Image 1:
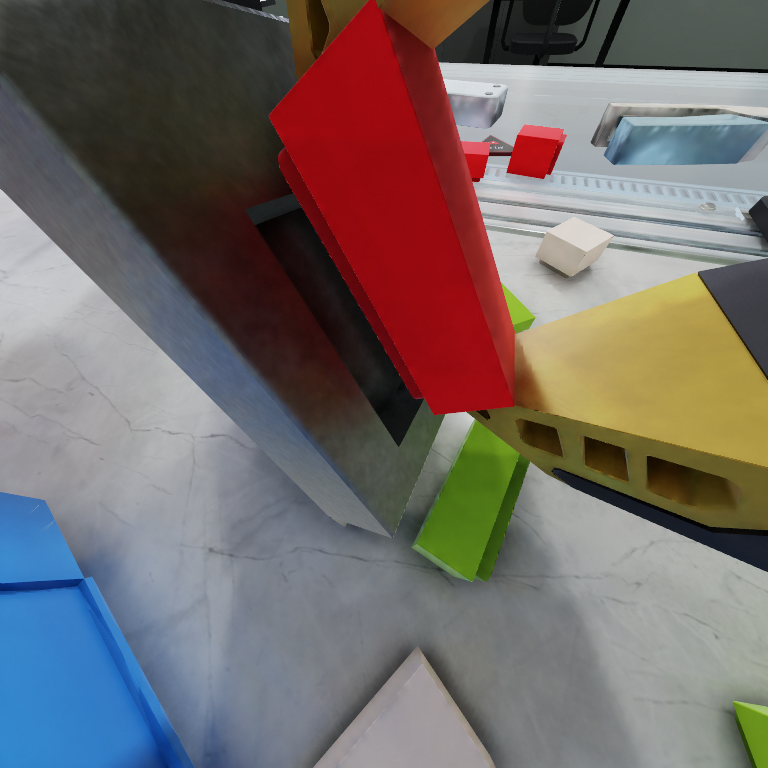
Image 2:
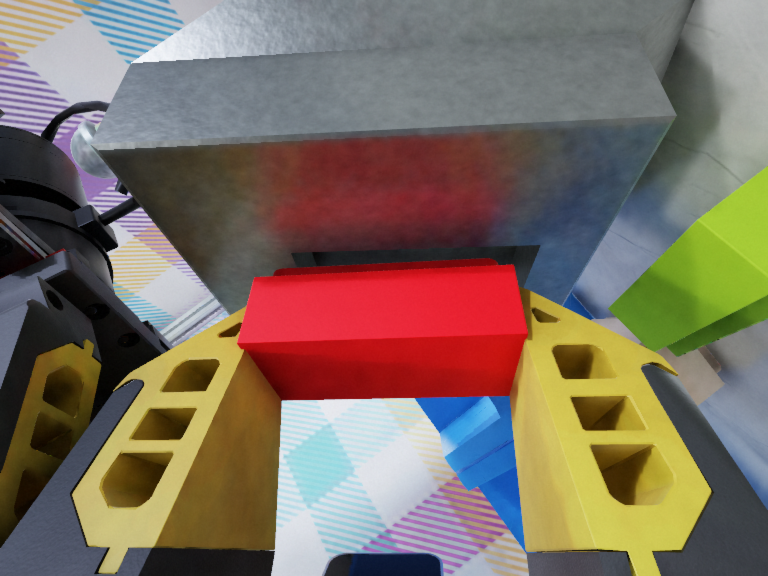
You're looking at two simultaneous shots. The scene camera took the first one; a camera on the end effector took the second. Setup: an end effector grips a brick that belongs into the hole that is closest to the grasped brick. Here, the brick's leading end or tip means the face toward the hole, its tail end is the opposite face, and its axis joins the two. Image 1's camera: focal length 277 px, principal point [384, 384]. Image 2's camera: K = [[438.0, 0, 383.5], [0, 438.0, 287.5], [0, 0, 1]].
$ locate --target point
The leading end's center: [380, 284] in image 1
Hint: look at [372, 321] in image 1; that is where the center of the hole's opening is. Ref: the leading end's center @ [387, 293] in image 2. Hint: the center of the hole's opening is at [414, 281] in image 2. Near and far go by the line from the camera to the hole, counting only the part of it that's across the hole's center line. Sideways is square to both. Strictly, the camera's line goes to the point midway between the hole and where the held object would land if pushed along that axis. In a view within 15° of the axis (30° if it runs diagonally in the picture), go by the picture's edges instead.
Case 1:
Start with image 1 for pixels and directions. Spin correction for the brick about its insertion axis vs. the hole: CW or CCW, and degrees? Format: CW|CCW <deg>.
CW 2

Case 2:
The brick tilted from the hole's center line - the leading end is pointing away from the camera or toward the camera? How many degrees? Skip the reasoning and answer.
Toward, 7 degrees

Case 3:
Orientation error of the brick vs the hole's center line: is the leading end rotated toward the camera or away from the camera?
Toward

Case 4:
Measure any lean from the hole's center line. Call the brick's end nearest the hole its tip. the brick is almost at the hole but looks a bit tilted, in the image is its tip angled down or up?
its tip is angled down.

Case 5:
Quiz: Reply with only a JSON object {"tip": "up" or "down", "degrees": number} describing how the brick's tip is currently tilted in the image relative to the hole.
{"tip": "down", "degrees": 2}

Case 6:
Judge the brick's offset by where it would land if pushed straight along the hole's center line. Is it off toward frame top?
Yes

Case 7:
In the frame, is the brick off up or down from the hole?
up
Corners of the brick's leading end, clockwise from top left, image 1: [269, 154], [339, 143], [435, 348], [415, 404]
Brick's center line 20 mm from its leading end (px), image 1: [458, 250]
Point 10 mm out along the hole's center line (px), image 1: [402, 312]
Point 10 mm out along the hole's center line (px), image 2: [414, 312]
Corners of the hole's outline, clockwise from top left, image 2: [290, 252], [540, 244], [516, 305], [315, 309]
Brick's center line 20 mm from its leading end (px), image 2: [385, 357]
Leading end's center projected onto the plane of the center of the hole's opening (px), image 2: [387, 276]
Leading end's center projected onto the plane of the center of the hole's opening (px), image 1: [363, 290]

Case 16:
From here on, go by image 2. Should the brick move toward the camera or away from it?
away

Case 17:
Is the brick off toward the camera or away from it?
toward
